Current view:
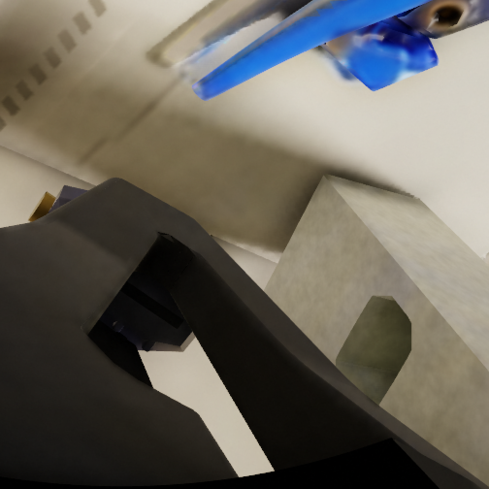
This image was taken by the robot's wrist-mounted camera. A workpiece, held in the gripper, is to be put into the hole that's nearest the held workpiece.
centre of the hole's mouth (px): [371, 354]
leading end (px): [203, 318]
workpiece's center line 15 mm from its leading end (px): [116, 259]
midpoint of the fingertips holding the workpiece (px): [113, 255]
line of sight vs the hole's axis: 51°
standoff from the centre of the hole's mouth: 32.9 mm
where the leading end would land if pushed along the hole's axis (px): [393, 358]
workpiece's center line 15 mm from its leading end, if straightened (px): [106, 298]
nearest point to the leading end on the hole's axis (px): [187, 316]

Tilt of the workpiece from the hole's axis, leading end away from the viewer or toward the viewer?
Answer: toward

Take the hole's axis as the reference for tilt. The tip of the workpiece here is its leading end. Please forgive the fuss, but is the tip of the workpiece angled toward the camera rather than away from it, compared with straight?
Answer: Yes

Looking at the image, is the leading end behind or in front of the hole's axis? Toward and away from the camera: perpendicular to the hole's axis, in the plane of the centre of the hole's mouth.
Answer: in front

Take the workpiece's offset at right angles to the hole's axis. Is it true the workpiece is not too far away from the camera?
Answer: Yes

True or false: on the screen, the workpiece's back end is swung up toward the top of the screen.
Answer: True

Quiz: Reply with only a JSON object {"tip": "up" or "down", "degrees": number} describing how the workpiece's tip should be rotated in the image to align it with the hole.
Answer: {"tip": "up", "degrees": 21}
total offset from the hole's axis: 5.1 mm
